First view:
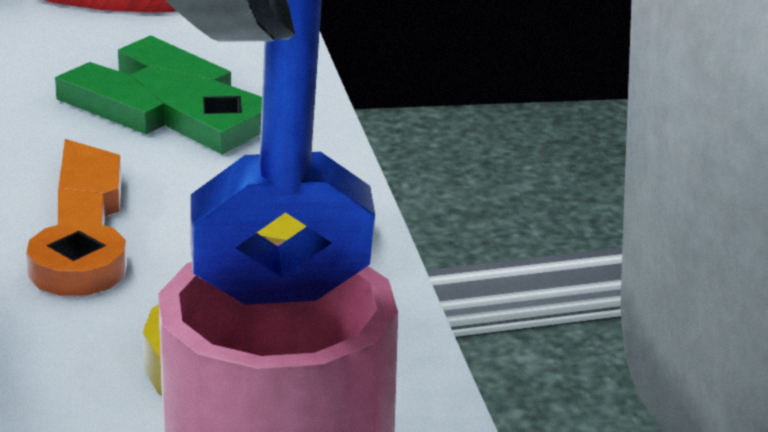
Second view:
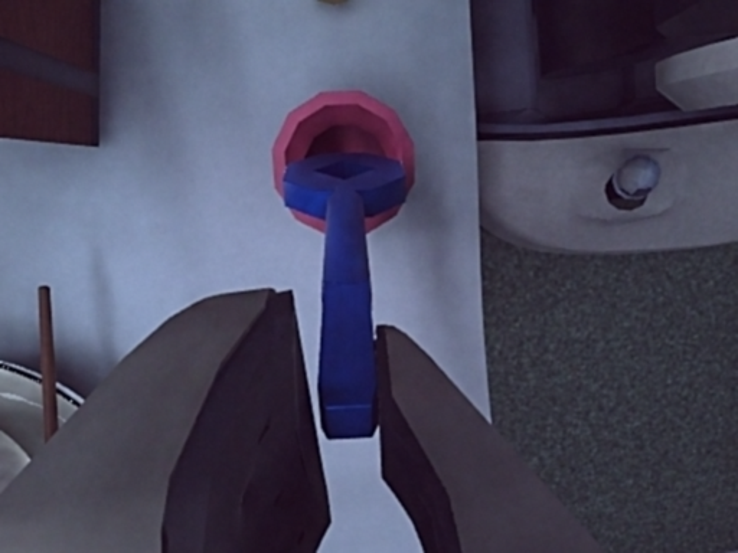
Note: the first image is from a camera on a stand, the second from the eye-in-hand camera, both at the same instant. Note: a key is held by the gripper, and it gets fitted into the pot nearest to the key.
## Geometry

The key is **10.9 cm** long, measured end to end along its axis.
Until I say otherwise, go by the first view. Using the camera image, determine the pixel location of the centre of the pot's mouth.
(278, 301)

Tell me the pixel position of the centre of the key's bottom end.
(278, 288)

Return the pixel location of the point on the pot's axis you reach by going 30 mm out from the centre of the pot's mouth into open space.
(277, 167)

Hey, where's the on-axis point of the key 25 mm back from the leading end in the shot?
(283, 201)

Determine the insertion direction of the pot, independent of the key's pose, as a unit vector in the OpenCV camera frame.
[-0.02, 0.87, 0.50]

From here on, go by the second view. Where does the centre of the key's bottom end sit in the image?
(344, 165)

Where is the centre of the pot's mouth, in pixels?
(344, 165)

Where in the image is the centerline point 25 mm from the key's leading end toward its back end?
(345, 192)

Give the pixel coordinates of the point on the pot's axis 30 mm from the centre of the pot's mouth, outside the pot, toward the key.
(342, 164)

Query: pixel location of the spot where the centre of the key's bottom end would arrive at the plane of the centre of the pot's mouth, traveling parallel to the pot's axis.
(344, 165)

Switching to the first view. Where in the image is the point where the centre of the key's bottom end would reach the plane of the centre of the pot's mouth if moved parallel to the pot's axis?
(278, 301)

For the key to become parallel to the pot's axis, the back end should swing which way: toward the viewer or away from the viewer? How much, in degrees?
18° away

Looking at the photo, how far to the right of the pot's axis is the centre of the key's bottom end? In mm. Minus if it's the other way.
0.1

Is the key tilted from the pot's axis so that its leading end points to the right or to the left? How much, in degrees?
2° left

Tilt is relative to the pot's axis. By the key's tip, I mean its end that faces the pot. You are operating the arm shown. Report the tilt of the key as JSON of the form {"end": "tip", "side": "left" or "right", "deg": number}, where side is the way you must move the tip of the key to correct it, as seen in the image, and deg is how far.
{"end": "tip", "side": "right", "deg": 2}

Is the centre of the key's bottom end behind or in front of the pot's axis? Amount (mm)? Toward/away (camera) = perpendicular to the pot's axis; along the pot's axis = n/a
0.1 mm behind

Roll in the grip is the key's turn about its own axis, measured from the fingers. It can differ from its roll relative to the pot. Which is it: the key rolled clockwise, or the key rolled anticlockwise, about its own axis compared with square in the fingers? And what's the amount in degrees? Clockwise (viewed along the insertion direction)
2° clockwise

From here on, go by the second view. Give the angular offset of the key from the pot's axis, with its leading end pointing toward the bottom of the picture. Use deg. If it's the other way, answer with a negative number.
-18
